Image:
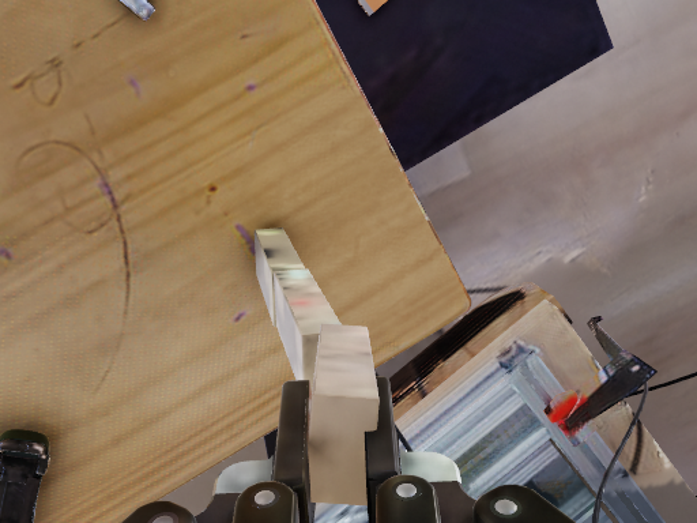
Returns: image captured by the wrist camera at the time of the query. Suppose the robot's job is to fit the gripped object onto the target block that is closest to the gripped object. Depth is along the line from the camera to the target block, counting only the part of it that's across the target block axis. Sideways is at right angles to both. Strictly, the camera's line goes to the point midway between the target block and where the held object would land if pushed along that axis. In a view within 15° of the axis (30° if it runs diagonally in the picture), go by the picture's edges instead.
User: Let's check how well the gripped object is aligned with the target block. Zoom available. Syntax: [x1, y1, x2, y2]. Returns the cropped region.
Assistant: [90, 113, 500, 523]
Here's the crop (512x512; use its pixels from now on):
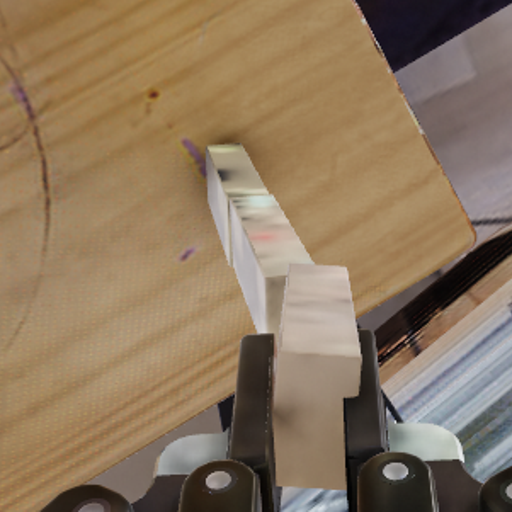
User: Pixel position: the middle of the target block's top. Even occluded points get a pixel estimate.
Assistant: x=293, y=317
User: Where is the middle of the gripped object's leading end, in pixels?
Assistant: x=314, y=312
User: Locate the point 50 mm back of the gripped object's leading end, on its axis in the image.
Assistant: x=316, y=373
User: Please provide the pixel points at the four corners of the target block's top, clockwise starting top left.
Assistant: x=263, y=277, x=320, y=271, x=322, y=357, x=267, y=363
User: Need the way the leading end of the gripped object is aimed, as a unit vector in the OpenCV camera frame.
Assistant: [-0.02, -0.12, 0.99]
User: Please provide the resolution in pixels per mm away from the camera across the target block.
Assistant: 3.4
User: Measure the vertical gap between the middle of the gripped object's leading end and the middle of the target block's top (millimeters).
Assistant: 10.3 mm
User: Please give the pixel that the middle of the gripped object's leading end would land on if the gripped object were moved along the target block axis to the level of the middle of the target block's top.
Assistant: x=306, y=296
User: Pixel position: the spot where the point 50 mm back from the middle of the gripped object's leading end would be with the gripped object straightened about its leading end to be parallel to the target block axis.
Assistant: x=362, y=410
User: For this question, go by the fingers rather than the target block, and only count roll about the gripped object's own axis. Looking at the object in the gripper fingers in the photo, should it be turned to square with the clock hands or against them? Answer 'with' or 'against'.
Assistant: against
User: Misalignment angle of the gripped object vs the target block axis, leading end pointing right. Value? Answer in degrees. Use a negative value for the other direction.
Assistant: 6
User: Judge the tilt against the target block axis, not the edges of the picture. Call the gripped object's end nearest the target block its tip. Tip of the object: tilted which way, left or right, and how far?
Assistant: 6° to the right
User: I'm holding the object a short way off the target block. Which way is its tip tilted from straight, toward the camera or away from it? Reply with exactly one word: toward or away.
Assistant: away
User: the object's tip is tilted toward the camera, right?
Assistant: no
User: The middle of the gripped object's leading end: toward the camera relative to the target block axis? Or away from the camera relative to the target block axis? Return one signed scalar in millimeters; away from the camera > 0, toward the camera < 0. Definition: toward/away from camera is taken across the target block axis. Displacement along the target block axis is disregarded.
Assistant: -4.2
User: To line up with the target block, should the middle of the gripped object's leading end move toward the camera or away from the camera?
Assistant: away
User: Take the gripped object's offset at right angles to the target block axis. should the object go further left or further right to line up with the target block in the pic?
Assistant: further left
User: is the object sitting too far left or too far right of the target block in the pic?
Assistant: too far right
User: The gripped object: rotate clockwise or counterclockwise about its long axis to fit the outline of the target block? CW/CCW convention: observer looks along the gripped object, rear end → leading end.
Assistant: counterclockwise
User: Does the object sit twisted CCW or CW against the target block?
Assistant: It sits twisted 7° CW.
